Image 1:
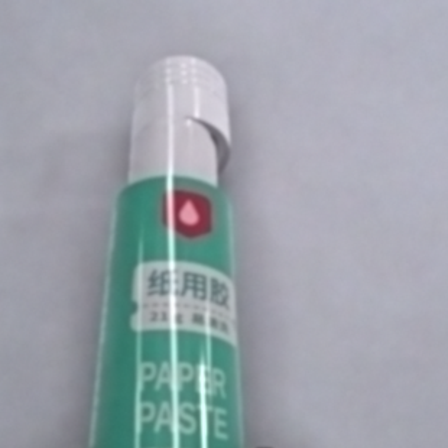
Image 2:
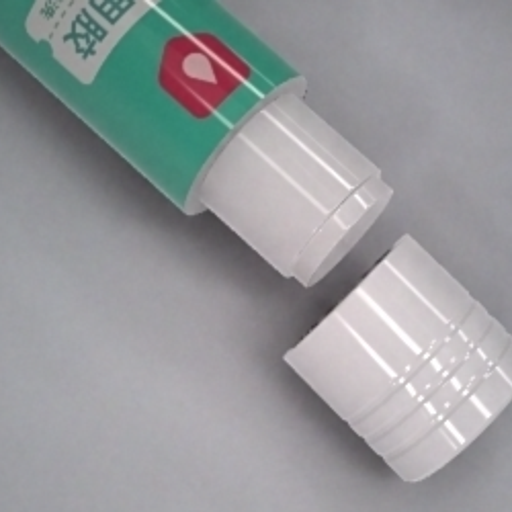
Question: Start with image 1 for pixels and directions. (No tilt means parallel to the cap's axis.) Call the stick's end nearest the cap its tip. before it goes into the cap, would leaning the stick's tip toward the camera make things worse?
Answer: yes
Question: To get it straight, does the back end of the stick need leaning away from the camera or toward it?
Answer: Toward the camera
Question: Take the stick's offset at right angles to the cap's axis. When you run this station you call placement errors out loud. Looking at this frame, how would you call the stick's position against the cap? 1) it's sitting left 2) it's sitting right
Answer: 1
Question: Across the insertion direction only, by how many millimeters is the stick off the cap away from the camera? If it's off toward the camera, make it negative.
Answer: -9.0 mm
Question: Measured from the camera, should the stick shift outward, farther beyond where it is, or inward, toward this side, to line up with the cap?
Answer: Outward
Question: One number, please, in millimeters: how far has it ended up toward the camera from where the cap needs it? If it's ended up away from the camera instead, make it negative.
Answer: +9.0 mm
